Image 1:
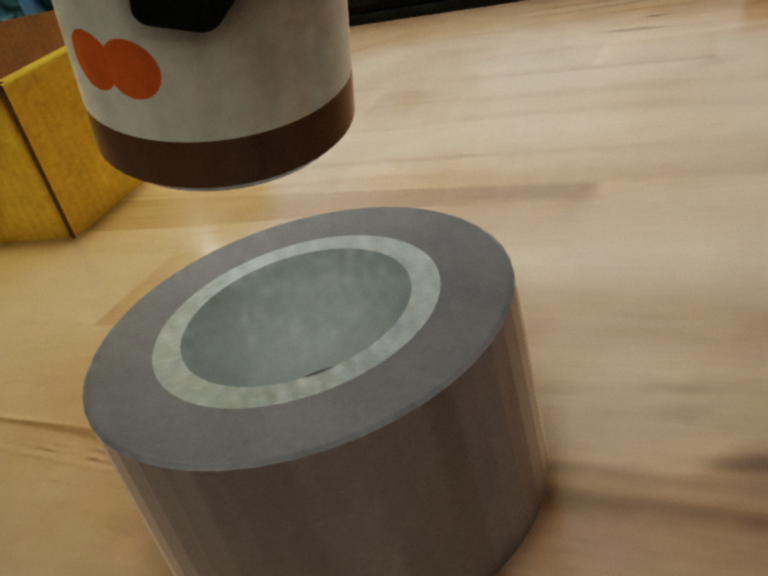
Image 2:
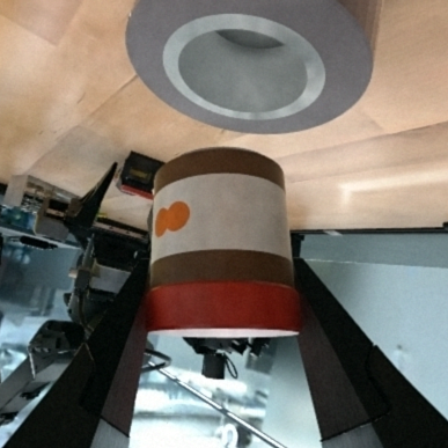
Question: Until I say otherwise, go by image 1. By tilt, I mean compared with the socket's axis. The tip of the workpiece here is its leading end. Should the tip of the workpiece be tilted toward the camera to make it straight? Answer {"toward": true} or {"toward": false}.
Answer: {"toward": true}
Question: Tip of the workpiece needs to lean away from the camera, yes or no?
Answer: No
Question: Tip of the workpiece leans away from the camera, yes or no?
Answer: Yes
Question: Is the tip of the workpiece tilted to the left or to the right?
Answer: The tip is tilted to the left.
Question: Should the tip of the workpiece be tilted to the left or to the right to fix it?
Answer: The tip should be tilted to the right.
